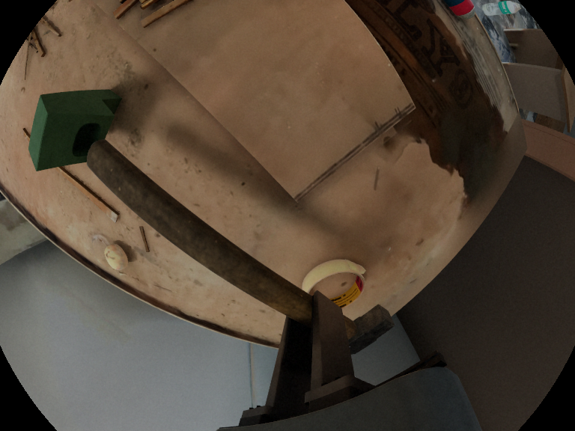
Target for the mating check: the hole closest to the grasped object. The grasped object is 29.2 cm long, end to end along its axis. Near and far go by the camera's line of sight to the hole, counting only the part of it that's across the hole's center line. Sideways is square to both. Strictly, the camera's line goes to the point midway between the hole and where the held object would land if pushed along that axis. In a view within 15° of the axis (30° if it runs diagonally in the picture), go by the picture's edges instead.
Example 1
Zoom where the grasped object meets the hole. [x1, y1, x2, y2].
[30, 90, 190, 250]
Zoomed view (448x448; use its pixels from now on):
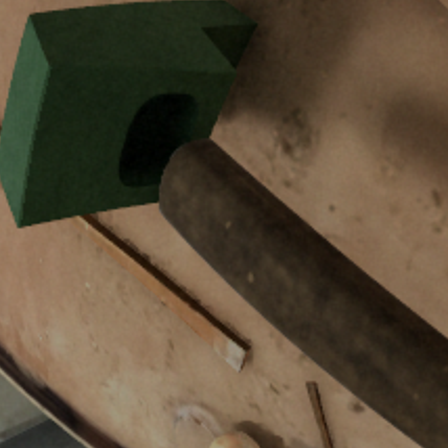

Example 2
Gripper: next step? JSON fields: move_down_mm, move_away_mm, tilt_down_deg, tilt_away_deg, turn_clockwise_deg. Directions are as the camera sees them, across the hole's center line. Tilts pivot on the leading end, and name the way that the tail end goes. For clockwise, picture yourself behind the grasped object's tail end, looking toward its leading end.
{"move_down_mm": 0.4, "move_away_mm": -3.6, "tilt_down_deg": 8, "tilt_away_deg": -7, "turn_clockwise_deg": 0}
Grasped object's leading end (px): x=180, y=171
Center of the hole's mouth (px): x=158, y=141
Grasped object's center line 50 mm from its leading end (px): x=293, y=277
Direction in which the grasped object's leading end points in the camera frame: [-0.76, -0.60, -0.26]
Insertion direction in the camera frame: [-0.74, -0.66, -0.09]
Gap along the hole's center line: 12.2 mm
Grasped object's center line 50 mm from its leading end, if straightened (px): x=268, y=288
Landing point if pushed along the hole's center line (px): x=164, y=147
